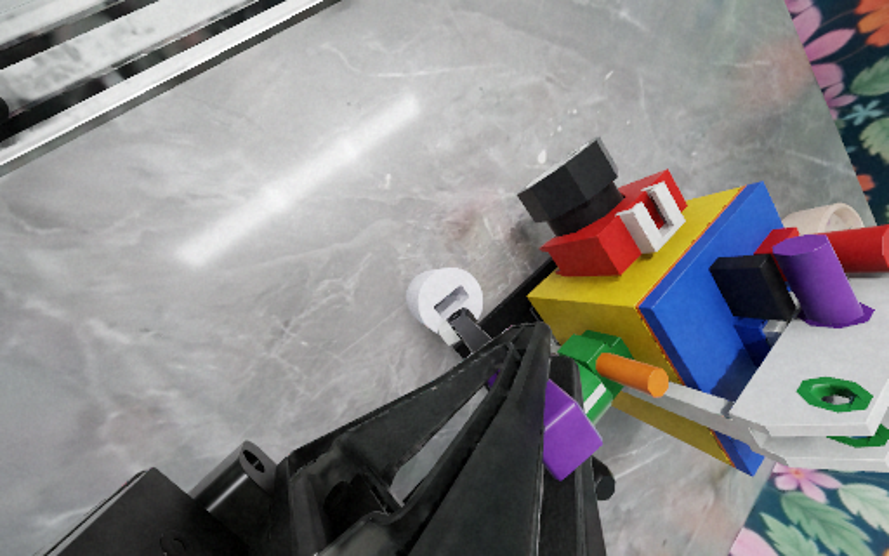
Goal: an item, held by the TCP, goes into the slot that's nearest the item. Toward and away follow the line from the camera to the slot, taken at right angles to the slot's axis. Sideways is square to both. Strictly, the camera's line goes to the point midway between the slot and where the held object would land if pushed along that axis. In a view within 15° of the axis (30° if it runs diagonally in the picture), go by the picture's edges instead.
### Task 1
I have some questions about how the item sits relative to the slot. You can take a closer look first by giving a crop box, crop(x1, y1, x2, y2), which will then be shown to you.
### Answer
crop(400, 230, 580, 410)
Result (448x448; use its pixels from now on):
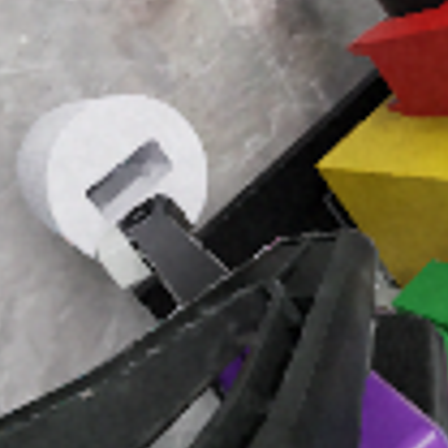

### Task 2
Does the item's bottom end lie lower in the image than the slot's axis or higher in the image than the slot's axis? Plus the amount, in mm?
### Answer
Lower, 11.1 mm

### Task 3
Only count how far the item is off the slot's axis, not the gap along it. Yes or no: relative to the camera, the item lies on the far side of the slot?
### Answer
Yes

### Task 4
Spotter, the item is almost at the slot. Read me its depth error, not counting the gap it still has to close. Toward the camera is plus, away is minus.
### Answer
-5.3 mm

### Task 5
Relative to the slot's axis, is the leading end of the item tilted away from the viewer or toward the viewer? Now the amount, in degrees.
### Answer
Away, 5°

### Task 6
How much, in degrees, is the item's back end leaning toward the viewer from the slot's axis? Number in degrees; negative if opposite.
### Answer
+5

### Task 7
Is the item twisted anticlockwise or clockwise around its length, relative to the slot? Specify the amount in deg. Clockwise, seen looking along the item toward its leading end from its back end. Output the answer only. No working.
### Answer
0°
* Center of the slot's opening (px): (130, 179)
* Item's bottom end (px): (137, 227)
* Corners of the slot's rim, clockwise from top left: (83, 192), (152, 135), (175, 167), (108, 224)
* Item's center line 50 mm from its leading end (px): (192, 295)
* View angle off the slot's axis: 19°
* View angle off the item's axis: 18°
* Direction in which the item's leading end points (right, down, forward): [-0.16, -0.08, 0.98]
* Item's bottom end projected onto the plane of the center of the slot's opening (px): (134, 226)
